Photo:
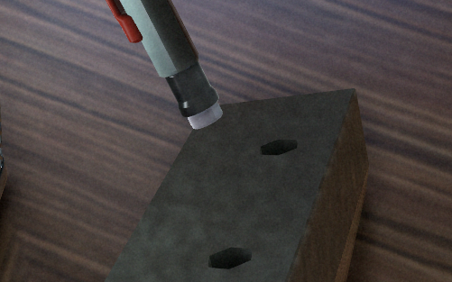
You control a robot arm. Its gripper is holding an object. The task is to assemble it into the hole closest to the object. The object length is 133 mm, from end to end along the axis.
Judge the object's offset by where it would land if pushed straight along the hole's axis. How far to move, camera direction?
5.3 mm toward the camera.
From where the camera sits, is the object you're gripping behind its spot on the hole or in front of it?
Behind
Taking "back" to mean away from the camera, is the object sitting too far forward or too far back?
too far back
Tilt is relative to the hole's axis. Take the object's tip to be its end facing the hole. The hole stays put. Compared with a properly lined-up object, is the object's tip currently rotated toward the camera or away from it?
The tip is rotated 8° toward the camera.
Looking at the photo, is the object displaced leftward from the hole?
No
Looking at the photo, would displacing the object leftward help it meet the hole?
Yes
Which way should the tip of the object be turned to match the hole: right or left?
Left
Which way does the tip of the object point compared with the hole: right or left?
Right
